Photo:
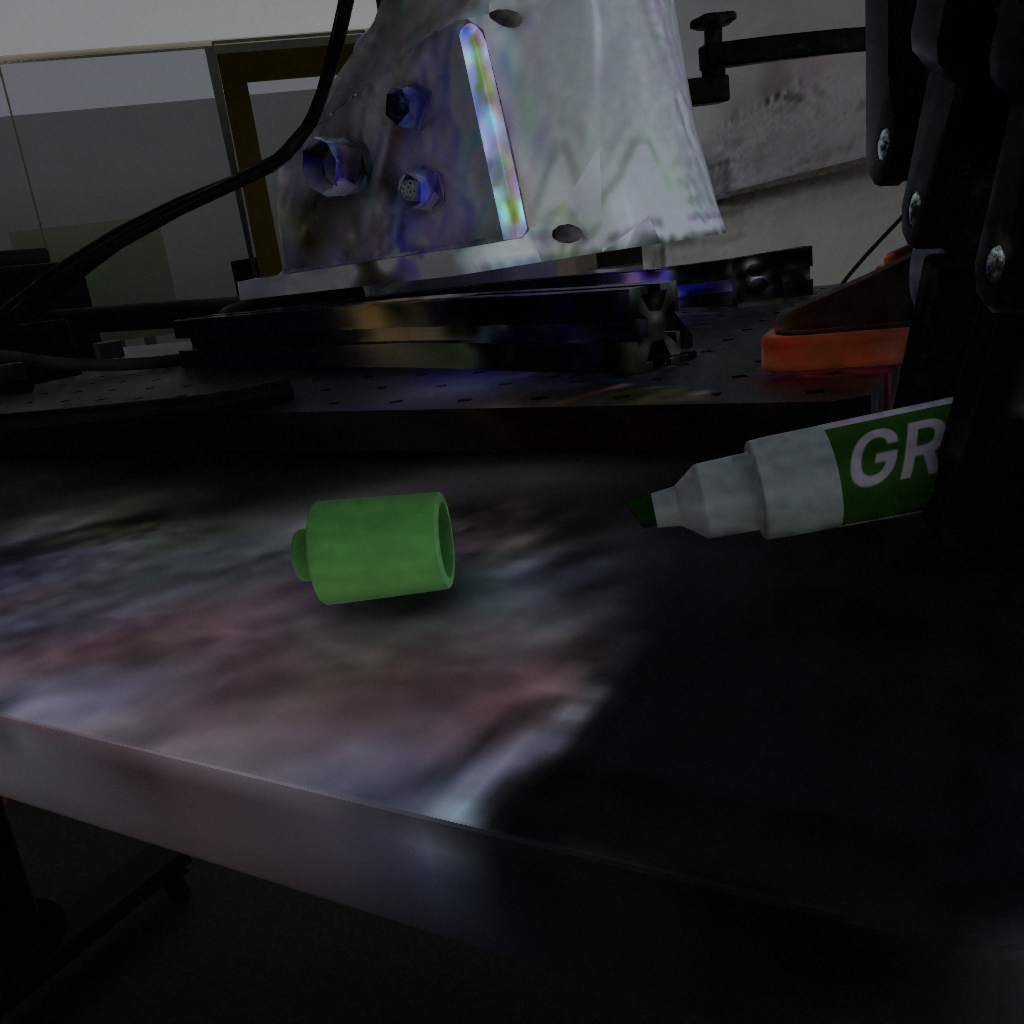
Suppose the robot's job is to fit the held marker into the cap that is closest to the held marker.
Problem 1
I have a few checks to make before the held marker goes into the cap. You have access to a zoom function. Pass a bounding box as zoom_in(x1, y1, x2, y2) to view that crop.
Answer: zoom_in(350, 340, 880, 870)
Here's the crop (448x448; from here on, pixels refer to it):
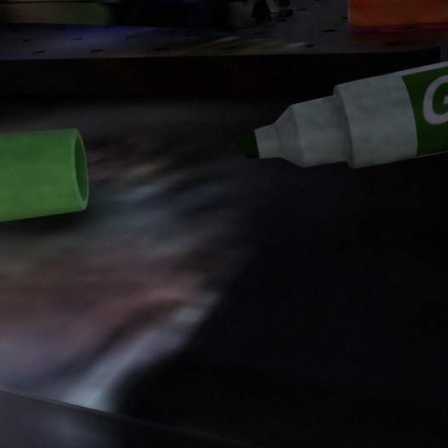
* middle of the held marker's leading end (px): (234, 145)
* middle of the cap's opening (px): (81, 169)
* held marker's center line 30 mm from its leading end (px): (385, 115)
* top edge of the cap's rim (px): (77, 137)
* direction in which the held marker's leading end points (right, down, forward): [-0.97, 0.20, 0.15]
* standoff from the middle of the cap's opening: 32.0 mm
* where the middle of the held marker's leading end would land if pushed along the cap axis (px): (79, 162)

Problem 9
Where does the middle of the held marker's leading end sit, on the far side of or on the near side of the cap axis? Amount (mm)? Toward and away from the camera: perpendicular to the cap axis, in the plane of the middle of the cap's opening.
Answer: near side, 1.6 mm

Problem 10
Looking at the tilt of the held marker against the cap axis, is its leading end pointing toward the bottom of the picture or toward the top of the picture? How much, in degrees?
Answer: down, 5 degrees

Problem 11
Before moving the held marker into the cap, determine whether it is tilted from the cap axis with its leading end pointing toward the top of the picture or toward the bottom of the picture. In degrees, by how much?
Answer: down, 5 degrees

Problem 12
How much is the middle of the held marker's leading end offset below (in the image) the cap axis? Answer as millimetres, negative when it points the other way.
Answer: -1.5

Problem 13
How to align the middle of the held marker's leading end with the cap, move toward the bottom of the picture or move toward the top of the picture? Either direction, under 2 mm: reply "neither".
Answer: neither

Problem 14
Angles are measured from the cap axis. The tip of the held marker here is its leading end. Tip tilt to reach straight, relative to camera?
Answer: 3° toward the camera.

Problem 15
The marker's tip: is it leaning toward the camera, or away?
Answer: away
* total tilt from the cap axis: 6 degrees
